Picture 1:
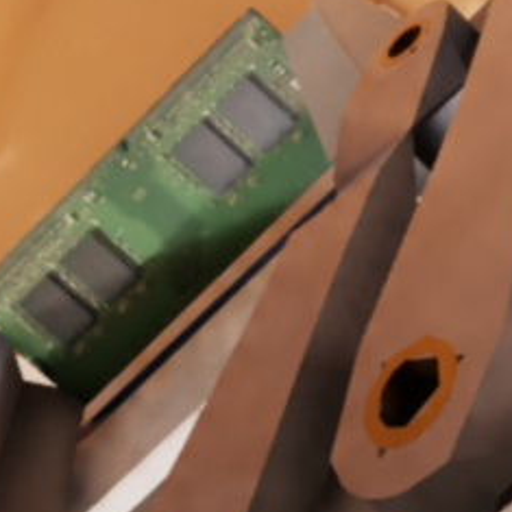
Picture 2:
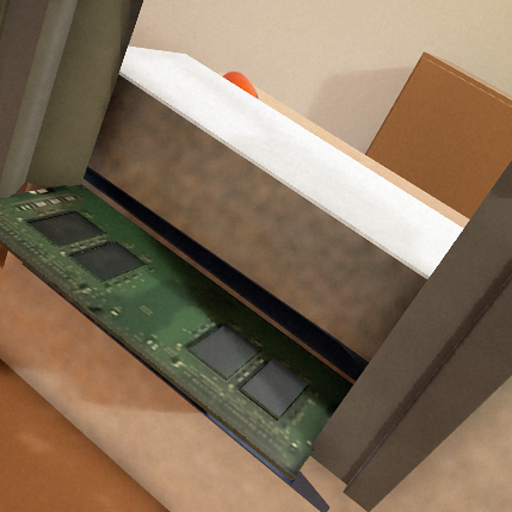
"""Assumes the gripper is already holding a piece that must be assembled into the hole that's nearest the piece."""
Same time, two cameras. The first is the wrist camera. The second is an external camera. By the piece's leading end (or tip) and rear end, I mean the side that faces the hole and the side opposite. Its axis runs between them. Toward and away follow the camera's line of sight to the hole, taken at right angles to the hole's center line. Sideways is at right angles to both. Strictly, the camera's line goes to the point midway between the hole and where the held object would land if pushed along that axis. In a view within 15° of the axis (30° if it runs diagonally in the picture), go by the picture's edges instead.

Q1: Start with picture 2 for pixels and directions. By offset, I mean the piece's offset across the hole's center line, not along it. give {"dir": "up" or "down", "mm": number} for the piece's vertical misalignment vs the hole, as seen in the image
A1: {"dir": "down", "mm": 2.0}

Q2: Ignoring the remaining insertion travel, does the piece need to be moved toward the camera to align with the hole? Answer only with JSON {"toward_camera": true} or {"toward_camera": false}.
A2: {"toward_camera": true}

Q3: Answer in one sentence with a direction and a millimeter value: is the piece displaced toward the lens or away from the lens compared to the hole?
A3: It is displaced 1.3 mm away from the lens.
